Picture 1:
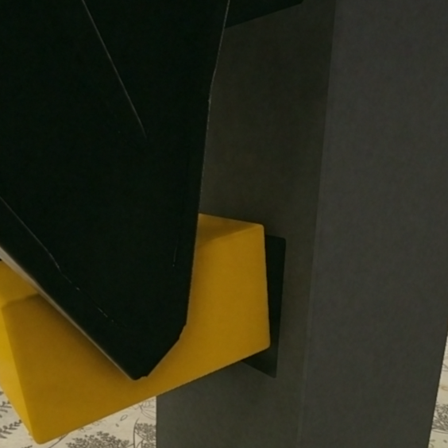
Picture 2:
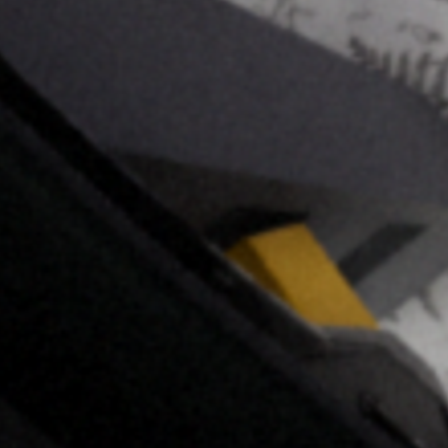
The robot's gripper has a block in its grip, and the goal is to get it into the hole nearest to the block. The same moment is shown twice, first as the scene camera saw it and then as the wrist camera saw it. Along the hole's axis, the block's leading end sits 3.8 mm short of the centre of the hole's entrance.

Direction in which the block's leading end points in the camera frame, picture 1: [0.88, -0.29, 0.39]
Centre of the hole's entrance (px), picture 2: [208, 263]
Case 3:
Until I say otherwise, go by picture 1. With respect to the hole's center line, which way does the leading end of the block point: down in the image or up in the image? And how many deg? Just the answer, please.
8 deg up
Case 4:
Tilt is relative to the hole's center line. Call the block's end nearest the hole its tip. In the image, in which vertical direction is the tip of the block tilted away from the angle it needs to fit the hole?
Up
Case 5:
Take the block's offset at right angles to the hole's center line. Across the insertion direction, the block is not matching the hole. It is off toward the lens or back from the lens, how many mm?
Toward the lens, 4.1 mm.
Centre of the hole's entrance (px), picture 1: [232, 294]
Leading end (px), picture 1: [227, 274]
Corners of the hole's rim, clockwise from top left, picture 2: [95, 314], [232, 205], [312, 214], [189, 310]
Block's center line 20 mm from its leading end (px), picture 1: [146, 302]
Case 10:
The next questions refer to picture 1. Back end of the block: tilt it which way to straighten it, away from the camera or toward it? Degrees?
Toward the camera, 4°
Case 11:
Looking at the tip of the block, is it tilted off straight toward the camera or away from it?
Toward
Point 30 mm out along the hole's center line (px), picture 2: [308, 419]
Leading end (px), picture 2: [215, 274]
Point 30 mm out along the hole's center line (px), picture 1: [112, 316]
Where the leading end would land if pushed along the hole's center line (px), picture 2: [202, 254]
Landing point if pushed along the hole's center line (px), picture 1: [241, 272]
